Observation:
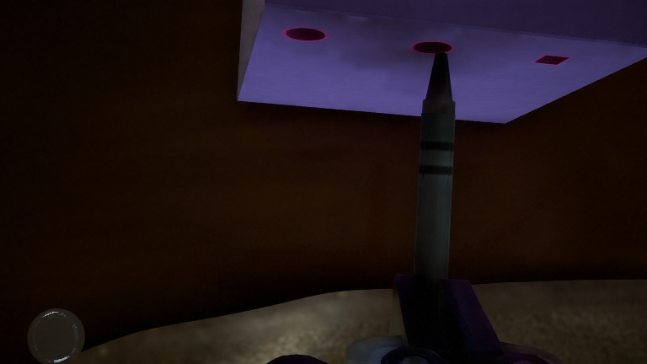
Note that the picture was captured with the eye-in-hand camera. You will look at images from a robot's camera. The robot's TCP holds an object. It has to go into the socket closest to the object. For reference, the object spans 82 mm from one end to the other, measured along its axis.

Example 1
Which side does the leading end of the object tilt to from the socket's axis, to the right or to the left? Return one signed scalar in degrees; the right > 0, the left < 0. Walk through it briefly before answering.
Leading end at [441, 51]
50 mm back along its center line: [431, 261]
If it were straight, that would be at [436, 262]
The difference has a component of 5.7 px to the left
At about 4.35 px/mm, that's 5.7 / 4.35 = 1.3 mm
Its rear end leans asin(1.3 / 50) = 1° that way, so its leading end points to the right
Final answer: 1
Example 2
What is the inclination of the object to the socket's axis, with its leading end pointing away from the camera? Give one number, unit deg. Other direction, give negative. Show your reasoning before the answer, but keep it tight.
If it were straight, the object would be seen about 72° from end-on
It's seen about 77° from end-on
Its rear end leans 77 - 72 = 5° further from the camera, so its leading end points nearer to the camera
Final answer: -5
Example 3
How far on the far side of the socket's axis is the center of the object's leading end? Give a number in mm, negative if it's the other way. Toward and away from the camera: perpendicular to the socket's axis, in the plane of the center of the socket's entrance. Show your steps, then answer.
Leading end at [441, 51], socket at [432, 47]
Gap along the axis ≈ 0.6 mm
Pushed straight in, it lands at [441, 49]
Its miss has a component of 1.4 px further from the camera
Scale that way ≈ 1.33 px/mm
Offset = 1.4 / 1.33 = 1.1 mm
Final answer: 1.1
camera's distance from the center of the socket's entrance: 17.6 cm
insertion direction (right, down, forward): [0.04, -0.99, 0.13]
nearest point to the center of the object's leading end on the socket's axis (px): [432, 50]
